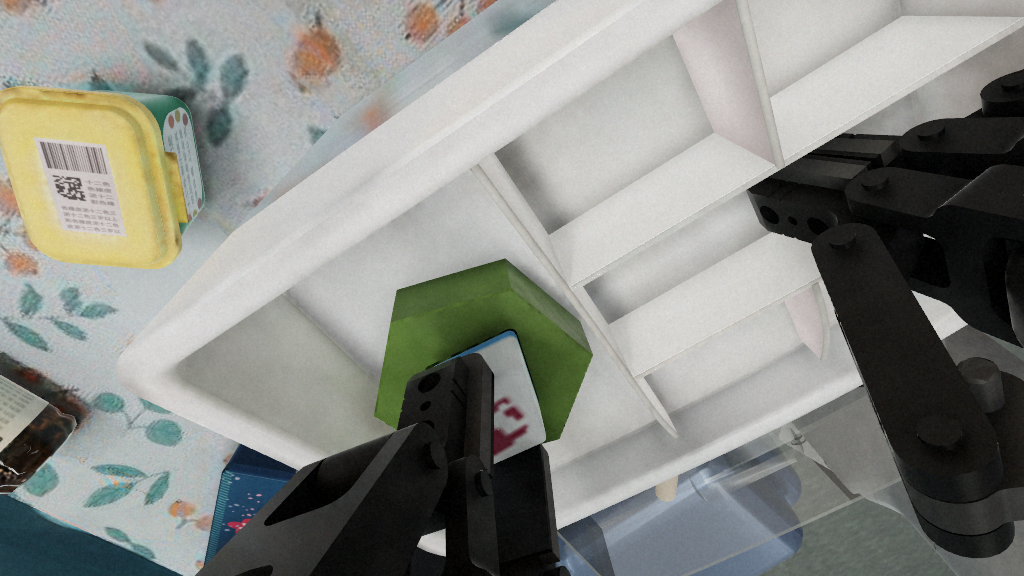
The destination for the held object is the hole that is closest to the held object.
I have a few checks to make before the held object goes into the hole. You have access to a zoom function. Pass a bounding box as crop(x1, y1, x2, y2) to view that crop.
crop(330, 280, 560, 510)
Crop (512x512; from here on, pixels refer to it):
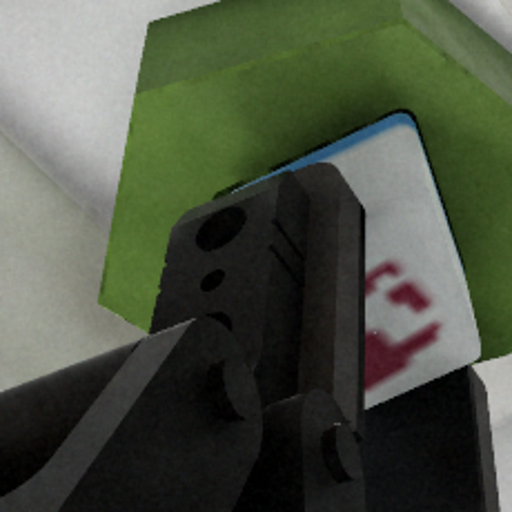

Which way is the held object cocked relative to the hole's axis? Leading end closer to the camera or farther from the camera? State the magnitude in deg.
1° farther

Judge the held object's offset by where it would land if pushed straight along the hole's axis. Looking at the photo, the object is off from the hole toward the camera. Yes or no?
Yes
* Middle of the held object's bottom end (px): (340, 233)
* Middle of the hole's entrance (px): (339, 238)
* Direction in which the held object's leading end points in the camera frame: [-0.11, -0.48, 0.87]
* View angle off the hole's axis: 40°
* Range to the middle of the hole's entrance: 17.2 cm
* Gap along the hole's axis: 1.4 mm
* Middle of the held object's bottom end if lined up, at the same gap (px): (339, 245)
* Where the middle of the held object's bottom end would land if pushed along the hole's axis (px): (340, 227)
